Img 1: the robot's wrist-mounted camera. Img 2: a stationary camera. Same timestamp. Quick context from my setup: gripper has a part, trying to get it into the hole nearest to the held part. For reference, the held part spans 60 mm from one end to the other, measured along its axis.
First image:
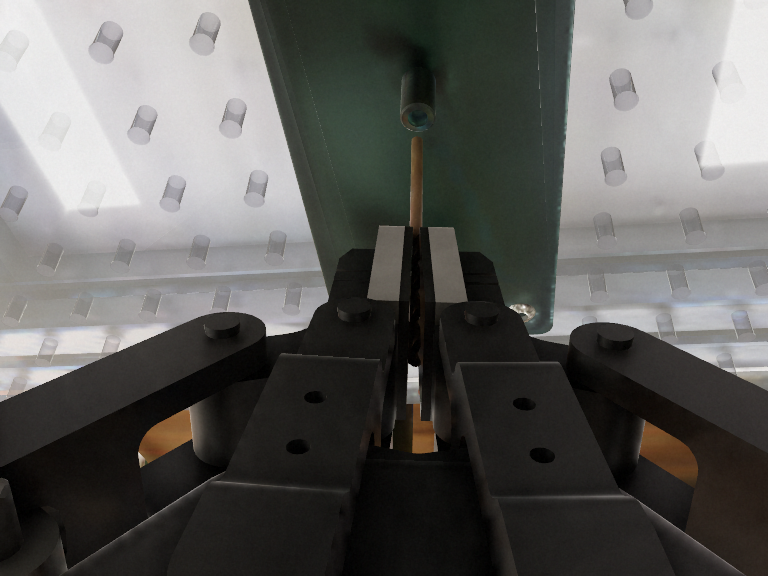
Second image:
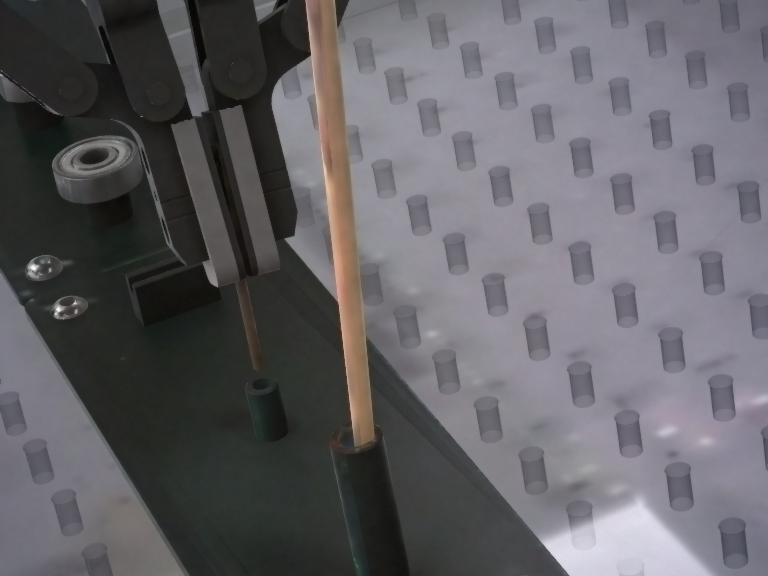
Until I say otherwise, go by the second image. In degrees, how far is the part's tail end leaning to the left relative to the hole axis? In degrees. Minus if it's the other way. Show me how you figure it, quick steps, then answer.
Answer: Leading end at (259, 368)
50 mm back along its center line: (220, 184)
If it were straight, that would be at (218, 184)
The difference has a component of 1.8 px to the right
At about 4.48 px/mm, that's 1.8 / 4.48 = 0.4 mm
Its tail end leans asin(0.4 / 50) = 0° that way
So: 0
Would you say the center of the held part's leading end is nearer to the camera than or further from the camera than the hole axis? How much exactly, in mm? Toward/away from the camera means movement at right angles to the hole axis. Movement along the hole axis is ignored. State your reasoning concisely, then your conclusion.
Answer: The second image: leading end at (259, 368), hole at (261, 384)
The first image: leading end at (417, 140), hole at (417, 118)
Let g be the gap along the axis, d the offset away from the second image's camera, and s the offset to the right in the second image
s ≈ 0.2 mm
In the second image it looks 3.8 mm out along the axis: 0.84 g + 0.54 d = 3.8
In the first image it looks 4.7 mm out along the axis: 0.61 g - 0.79 d + 0.1 s = 4.7
Solving: g = 5.6 mm, d = -1.6 mm
So: 1.6 mm nearer
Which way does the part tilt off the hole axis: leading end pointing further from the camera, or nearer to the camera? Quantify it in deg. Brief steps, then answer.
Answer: If it were straight, the part would be seen about 57° from end-on
It's seen about 57° from end-on
Its tail end leans 57 - 57 = 0°
So: 0°
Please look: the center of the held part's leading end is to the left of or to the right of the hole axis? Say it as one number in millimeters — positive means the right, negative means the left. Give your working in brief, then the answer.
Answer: Leading end at (259, 368), hole at (261, 384)
Gap along the axis ≈ 5.5 mm
Pushed straight in, it lands at (263, 387)
Its miss has a component of 0.8 px to the right
Scale that way ≈ 4.27 px/mm
Offset = 0.8 / 4.27 = 0.2 mm
So: 0.2
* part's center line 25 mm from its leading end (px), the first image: (416, 221)
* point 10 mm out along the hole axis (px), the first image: (417, 147)
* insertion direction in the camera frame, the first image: [0.04, -0.76, 0.65]
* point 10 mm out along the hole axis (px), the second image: (253, 349)
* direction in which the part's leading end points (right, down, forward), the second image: [0.15, 0.84, 0.53]
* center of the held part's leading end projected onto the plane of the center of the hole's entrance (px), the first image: (417, 124)
